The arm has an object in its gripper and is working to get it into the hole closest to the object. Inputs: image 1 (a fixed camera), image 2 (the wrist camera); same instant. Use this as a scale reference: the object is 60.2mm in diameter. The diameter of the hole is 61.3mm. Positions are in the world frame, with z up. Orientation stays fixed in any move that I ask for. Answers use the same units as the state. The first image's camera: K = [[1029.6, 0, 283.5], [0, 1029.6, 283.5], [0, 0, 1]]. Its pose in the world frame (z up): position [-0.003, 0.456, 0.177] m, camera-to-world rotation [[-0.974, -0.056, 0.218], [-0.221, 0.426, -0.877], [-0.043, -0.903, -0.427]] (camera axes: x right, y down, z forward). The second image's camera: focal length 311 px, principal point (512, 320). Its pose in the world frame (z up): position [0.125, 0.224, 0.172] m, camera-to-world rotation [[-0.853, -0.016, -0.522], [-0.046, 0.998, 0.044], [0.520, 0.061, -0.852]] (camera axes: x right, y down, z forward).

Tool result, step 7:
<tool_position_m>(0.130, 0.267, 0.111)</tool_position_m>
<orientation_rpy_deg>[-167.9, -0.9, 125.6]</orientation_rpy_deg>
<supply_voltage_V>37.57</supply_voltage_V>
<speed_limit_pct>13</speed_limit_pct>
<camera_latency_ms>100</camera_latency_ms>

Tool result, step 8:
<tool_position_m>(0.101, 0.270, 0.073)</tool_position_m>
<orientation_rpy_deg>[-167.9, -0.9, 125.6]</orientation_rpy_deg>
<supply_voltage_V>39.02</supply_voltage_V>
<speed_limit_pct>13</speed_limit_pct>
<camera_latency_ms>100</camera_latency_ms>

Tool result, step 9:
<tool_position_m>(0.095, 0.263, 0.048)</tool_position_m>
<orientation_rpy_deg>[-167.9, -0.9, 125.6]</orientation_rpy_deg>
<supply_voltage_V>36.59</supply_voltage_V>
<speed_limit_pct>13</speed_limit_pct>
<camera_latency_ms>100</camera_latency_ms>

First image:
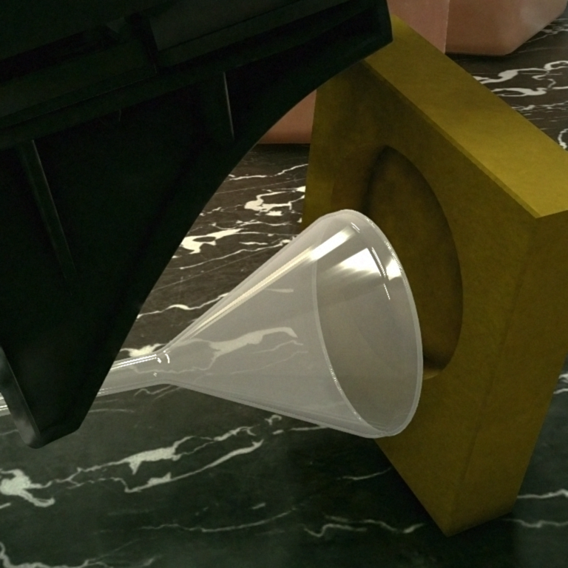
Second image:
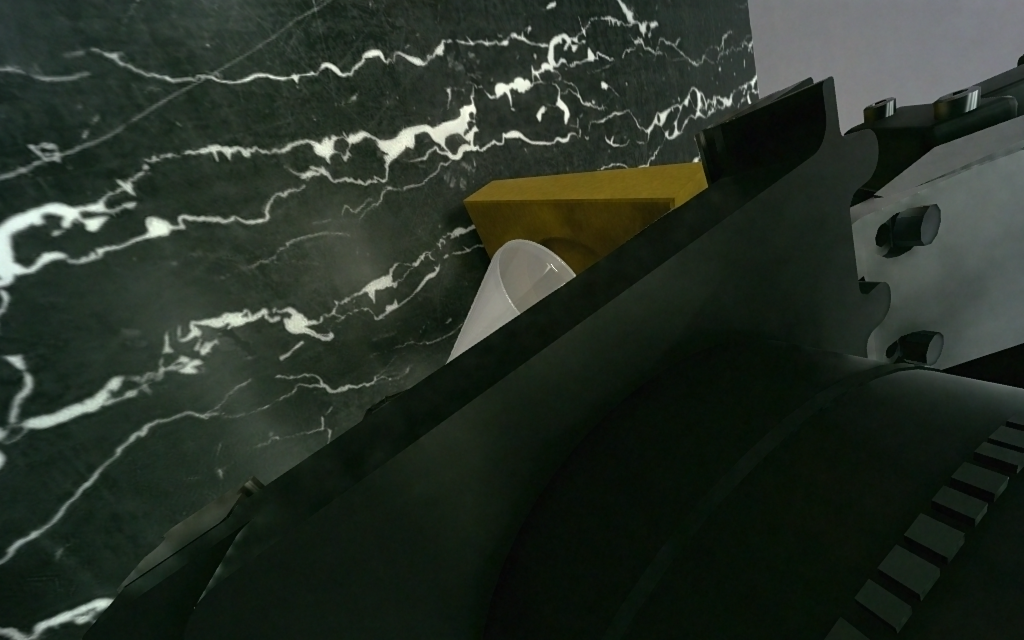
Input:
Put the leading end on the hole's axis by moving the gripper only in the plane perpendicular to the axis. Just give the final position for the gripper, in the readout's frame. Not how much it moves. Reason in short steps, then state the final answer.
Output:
Now at (0.095, 0.263, 0.048)
Move by (-0.003, 0.004, 0.018)
x: 0.095 - 0.003 = 0.092
y: 0.263 + 0.004 = 0.267
z: 0.048 + 0.018 = 0.066
Answer: (0.092, 0.267, 0.066)
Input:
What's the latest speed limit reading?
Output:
13%
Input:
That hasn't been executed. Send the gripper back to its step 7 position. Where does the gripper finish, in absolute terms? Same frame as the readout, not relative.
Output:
(0.130, 0.267, 0.111)
